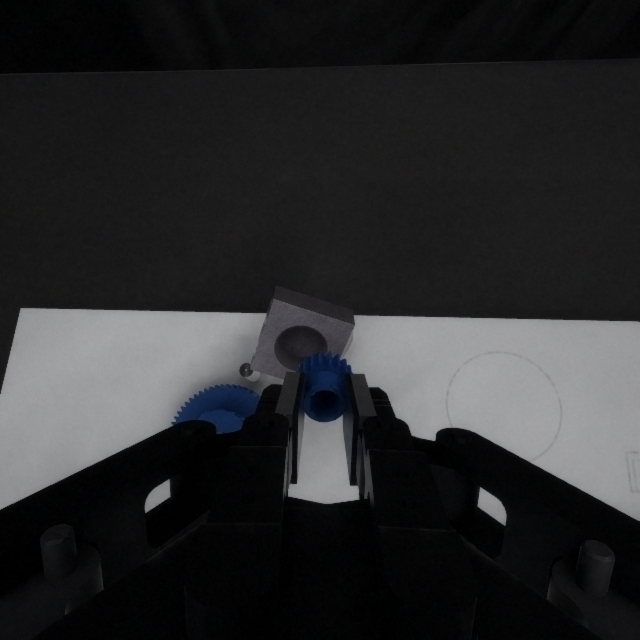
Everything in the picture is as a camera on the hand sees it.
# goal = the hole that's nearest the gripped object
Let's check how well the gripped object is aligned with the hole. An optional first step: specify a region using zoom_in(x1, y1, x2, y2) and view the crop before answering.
zoom_in(200, 300, 380, 480)
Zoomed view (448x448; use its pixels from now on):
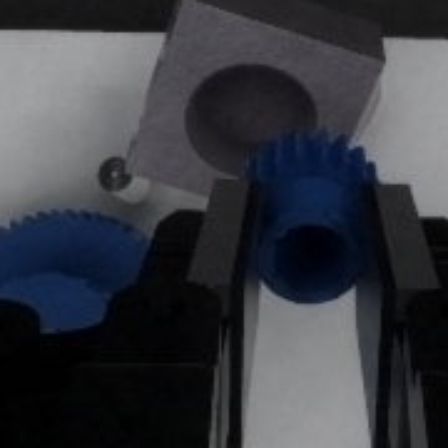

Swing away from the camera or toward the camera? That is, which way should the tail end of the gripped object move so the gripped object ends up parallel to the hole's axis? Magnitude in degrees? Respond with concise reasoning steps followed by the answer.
If it were straight, the gripped object would be seen about 34° from end-on
It's seen about 28° from end-on
Its tail end leans 34 - 28 = 6° toward the camera, so its leading end points away from the camera
Answer: 6° away

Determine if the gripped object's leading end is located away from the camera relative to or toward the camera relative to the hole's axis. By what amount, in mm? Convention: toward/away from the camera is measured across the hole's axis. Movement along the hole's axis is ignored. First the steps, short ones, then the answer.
Leading end at (310, 190), hole at (251, 122)
Gap along the axis ≈ 21.7 mm
Pushed straight in, it lands at (309, 121)
Its miss has a component of 3.1 px toward the camera
Scale that way ≈ 4.94 px/mm
Offset = 3.1 / 4.94 = 0.6 mm
Answer: 0.6 mm toward

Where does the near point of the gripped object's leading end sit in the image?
(312, 126)

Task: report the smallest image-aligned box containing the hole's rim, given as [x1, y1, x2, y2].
[185, 63, 318, 178]

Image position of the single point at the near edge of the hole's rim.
(252, 63)

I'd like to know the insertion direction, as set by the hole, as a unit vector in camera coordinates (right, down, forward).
[0.00, -0.44, 0.90]

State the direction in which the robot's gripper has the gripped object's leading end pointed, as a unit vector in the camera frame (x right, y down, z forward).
[0.01, -0.35, 0.94]
